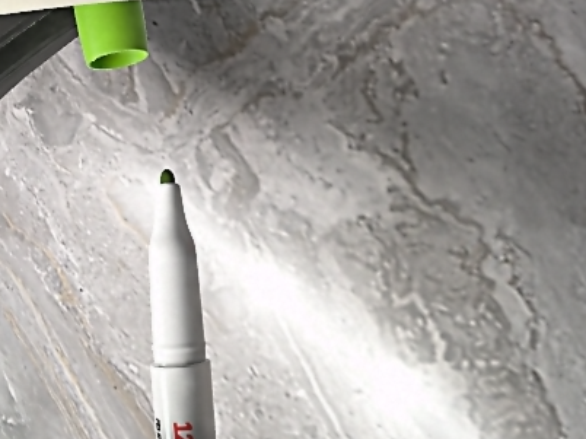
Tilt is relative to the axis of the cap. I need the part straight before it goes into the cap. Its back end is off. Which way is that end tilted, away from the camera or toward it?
Toward the camera.
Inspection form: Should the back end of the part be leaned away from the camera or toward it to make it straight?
The back end should be leaned 4.1° away from the camera.
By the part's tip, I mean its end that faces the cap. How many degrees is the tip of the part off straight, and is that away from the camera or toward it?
4.1°, away from the camera
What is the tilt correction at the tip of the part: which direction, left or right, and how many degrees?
Left, 7.5°
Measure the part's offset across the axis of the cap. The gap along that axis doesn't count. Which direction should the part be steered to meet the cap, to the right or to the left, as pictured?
It should be steered to the left.
